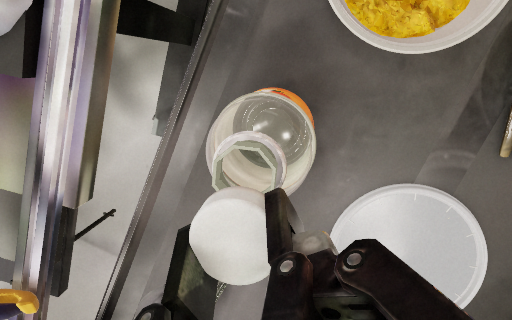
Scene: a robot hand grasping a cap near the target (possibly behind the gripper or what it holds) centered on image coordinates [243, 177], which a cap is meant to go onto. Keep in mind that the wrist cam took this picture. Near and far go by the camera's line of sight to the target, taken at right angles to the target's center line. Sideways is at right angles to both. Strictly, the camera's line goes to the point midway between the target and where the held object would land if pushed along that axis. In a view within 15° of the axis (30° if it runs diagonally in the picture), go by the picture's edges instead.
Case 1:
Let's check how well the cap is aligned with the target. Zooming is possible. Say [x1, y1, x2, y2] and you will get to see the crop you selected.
[160, 80, 400, 320]
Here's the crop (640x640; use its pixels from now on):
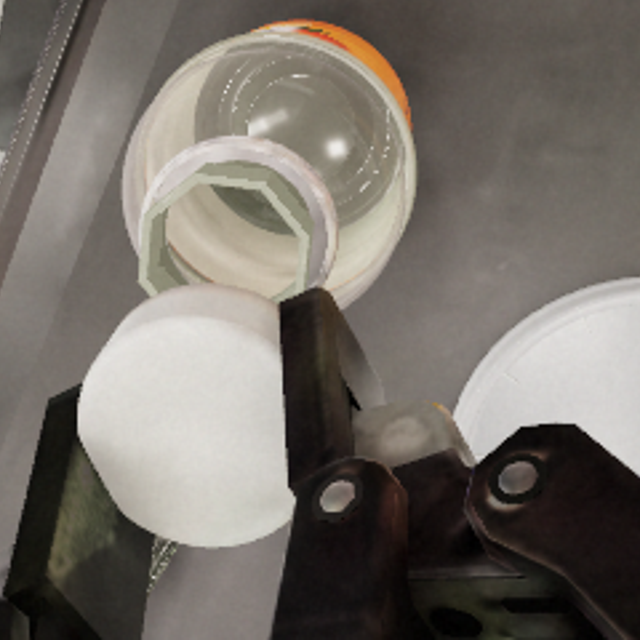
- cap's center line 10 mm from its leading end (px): x=202, y=424
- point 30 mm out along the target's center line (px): x=188, y=317
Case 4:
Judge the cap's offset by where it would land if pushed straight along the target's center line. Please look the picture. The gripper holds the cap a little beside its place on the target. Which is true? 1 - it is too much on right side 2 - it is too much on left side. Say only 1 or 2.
1
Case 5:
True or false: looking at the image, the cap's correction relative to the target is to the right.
False
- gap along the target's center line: 21 mm
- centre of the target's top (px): x=222, y=259
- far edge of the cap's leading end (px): x=169, y=486
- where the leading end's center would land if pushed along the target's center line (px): x=237, y=345
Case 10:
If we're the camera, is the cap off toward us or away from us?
away from us
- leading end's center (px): x=216, y=394
